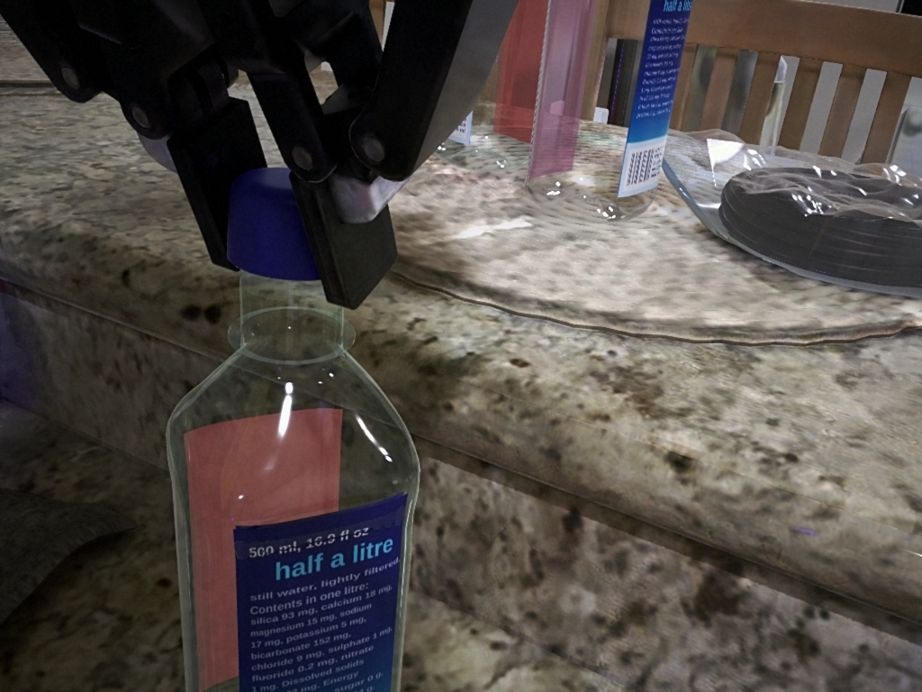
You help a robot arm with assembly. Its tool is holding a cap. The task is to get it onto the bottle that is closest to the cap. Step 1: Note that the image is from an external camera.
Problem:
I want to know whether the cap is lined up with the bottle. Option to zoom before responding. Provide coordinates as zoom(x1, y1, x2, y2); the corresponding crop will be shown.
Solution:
zoom(190, 150, 420, 380)
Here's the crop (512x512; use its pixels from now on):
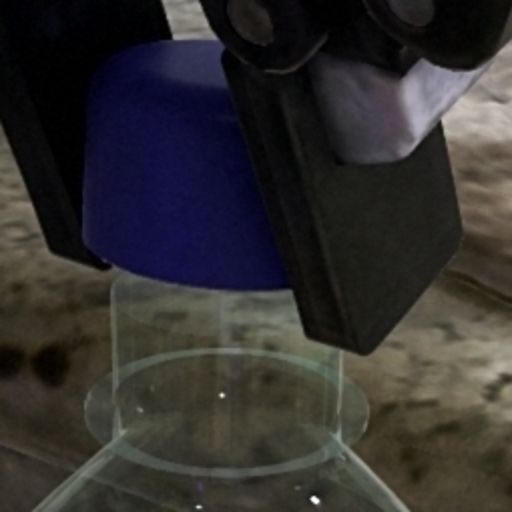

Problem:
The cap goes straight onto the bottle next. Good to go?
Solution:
No. Tilt the cap's top 2.2 degrees to the left and 2.6 degrees toward the viewer, pivoting on its leading end. Then slide it straight on.
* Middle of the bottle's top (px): (229, 291)
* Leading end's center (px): (230, 244)
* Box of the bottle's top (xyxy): [110, 250, 344, 337]
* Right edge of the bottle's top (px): (346, 294)
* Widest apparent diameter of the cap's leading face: 291 px
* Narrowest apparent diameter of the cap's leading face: 89 px
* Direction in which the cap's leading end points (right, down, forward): [-0.12, 0.91, 0.39]
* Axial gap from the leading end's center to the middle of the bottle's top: 5 mm
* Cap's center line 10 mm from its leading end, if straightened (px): (230, 157)
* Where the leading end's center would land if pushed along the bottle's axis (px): (230, 290)
